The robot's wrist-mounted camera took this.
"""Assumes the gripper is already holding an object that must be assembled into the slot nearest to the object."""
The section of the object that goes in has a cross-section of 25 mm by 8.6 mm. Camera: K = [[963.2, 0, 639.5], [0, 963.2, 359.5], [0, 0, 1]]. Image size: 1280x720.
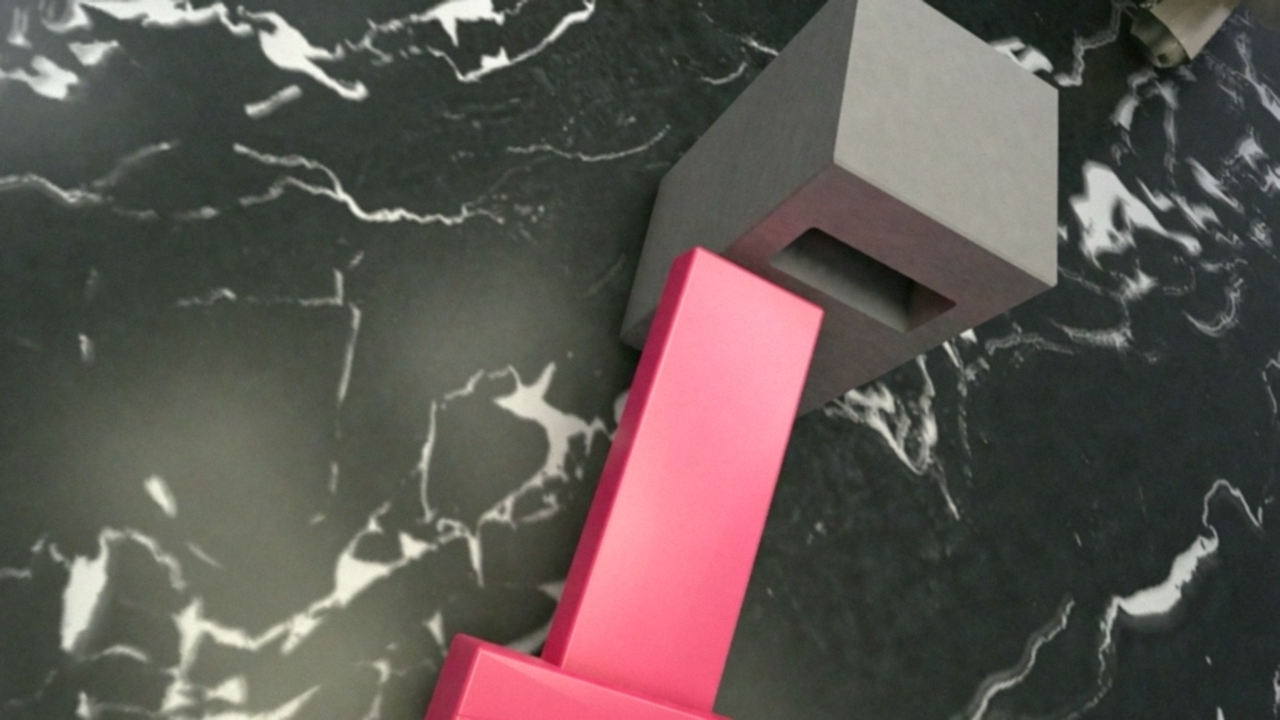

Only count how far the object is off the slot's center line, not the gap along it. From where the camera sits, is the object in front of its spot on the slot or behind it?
in front
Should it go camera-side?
No.
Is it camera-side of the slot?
Yes.
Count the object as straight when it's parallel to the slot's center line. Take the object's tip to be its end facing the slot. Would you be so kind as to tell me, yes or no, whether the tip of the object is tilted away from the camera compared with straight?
No
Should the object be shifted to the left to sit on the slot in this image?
No
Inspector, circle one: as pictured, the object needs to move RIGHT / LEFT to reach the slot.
Right
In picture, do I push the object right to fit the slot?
Yes
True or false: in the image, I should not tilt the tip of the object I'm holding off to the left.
False
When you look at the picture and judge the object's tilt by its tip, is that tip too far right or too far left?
The tip is too far right.
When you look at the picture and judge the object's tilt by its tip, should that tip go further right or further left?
The tip should go further left.
